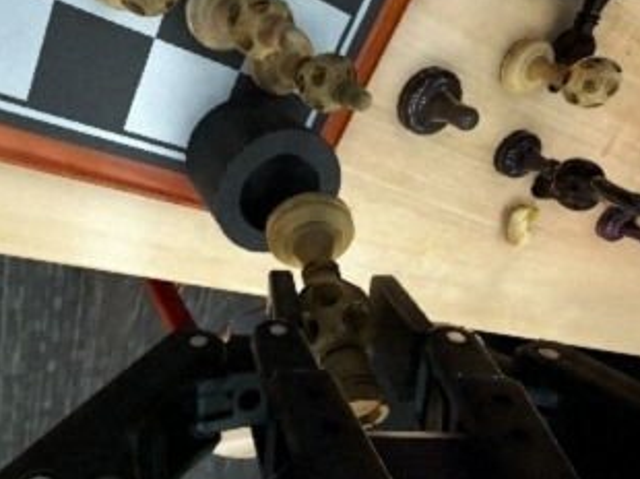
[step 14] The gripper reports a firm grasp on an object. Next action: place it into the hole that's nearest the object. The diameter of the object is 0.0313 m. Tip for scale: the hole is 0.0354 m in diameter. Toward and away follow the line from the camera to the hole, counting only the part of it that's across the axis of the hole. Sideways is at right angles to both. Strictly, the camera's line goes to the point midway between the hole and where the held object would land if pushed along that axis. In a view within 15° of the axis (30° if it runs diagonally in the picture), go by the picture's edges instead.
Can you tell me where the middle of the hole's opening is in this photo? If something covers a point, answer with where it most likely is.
(280, 194)

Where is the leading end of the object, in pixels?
(307, 223)

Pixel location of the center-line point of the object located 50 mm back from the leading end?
(338, 336)

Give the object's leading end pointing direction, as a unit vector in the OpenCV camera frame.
[-0.07, -0.66, 0.75]

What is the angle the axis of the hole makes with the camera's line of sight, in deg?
37°

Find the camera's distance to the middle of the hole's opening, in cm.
21.5 cm

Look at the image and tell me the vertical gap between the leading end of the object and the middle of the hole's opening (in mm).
24.9 mm

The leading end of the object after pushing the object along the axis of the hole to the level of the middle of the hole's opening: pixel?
(279, 193)

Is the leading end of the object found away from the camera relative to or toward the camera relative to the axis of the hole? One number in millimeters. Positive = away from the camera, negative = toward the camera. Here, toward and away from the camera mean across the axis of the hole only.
-0.7

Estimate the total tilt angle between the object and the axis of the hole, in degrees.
19°

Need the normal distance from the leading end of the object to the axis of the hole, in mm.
0.7 mm
